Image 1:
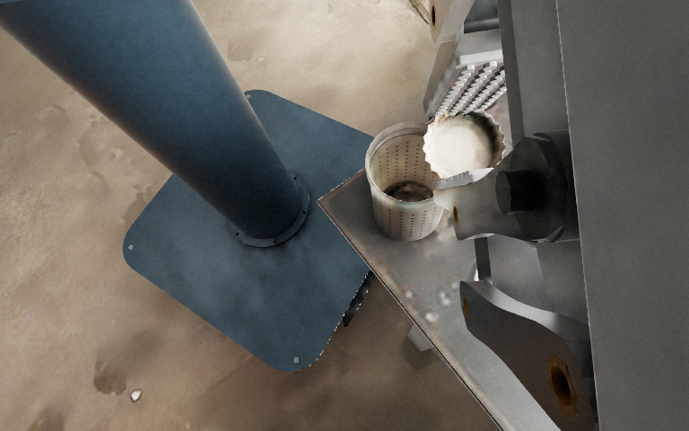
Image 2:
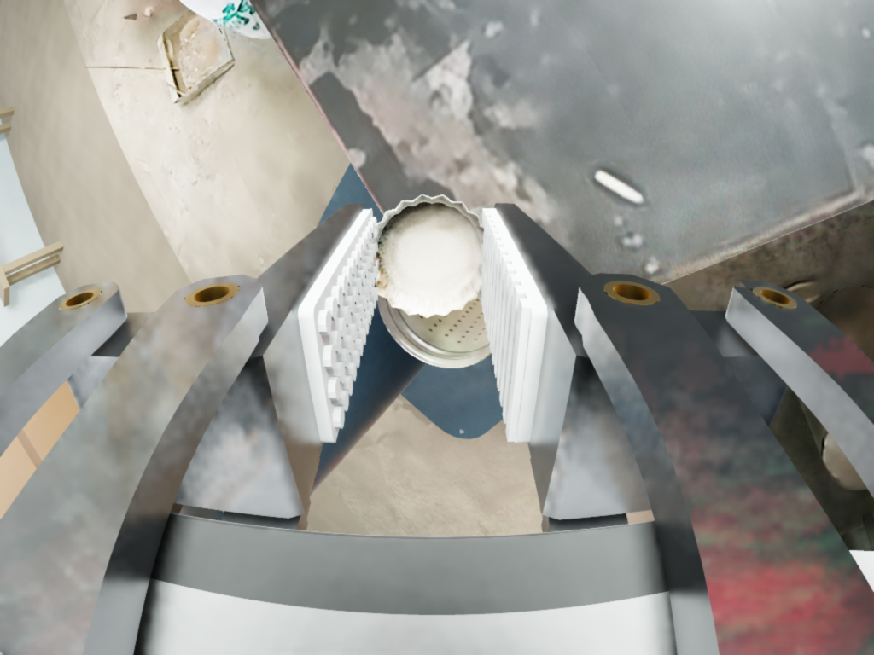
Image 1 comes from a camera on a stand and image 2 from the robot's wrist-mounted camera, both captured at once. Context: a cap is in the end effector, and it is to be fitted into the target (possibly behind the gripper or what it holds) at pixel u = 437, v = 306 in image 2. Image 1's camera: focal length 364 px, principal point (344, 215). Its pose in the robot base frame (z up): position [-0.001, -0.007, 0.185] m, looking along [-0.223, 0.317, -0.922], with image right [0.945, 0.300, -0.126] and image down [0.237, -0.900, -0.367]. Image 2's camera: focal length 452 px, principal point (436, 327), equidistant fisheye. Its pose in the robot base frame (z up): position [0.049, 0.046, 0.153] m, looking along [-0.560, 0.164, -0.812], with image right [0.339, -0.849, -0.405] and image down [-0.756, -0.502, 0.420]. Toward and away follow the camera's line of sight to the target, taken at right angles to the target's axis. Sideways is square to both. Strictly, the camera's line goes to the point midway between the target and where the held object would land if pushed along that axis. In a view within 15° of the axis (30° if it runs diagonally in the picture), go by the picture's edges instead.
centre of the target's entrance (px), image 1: (411, 160)
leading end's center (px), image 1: (460, 147)
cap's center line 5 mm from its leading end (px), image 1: (463, 145)
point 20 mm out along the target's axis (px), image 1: (414, 132)
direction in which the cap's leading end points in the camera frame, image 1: [0.11, -0.04, 0.99]
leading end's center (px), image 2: (429, 250)
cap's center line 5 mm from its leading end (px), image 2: (429, 258)
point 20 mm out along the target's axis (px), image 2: (402, 339)
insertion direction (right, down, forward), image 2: [0.40, -0.42, 0.81]
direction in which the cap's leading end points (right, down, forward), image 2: [0.00, -0.49, 0.87]
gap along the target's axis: 7.7 mm
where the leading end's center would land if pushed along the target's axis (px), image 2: (442, 242)
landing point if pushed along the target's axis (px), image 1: (457, 157)
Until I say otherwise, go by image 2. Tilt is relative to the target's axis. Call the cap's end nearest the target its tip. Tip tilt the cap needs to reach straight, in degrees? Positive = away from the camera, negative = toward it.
-17°
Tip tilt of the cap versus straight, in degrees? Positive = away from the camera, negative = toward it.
+17°
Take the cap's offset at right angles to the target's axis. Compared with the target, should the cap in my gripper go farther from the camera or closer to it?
It should go farther from the camera.
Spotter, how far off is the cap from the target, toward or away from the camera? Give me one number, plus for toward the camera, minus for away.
+13.3 mm
